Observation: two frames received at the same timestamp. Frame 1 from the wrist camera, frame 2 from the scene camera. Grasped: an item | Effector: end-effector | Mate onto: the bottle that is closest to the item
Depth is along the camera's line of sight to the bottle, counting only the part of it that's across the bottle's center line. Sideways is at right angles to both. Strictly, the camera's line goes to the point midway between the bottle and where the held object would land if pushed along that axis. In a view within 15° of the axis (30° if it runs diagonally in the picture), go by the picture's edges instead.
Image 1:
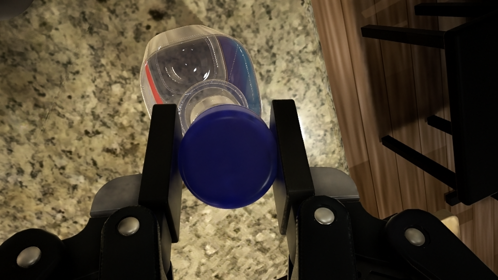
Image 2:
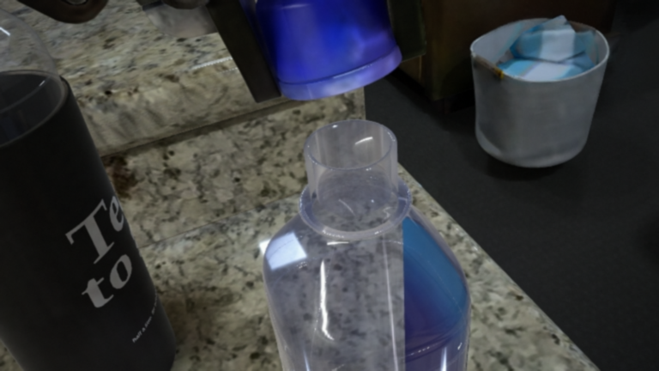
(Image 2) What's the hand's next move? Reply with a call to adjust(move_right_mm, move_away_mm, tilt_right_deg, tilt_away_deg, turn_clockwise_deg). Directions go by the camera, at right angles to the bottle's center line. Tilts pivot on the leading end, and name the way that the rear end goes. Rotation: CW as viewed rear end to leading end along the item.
adjust(0.6, -0.3, 11, -11, 0)
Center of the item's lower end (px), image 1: (228, 147)
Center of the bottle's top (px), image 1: (220, 129)
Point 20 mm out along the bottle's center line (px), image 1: (230, 147)
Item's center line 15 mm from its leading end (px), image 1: (229, 156)
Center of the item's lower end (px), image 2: (341, 74)
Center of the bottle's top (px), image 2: (349, 144)
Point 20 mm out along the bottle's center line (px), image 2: (344, 77)
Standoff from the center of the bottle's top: 20.8 mm
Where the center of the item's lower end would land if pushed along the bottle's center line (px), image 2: (347, 144)
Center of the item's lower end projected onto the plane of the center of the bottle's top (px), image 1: (219, 128)
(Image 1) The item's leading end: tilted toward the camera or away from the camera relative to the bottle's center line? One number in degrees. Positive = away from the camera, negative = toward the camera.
14.7
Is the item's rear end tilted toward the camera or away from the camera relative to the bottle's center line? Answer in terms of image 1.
Toward
